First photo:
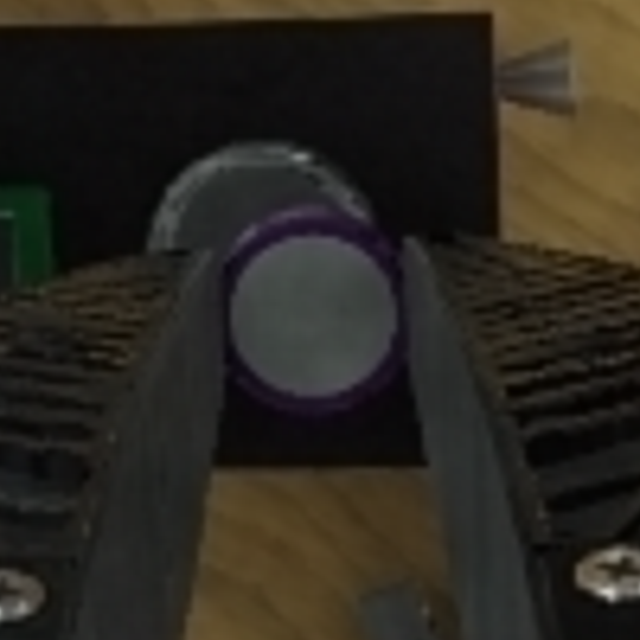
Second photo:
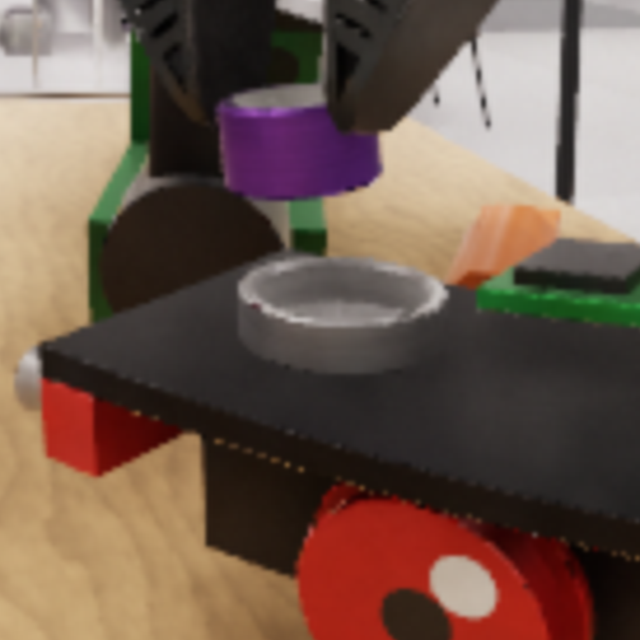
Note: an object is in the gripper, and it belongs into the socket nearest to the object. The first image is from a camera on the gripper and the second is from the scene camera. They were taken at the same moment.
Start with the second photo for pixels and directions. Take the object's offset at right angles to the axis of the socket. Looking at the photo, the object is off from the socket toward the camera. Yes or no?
No
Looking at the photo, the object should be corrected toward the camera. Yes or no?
Yes
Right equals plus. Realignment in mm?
4.4 mm
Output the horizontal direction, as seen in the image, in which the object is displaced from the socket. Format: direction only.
left
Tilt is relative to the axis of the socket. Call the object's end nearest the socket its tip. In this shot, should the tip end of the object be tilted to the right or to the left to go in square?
It should be tilted to the left.
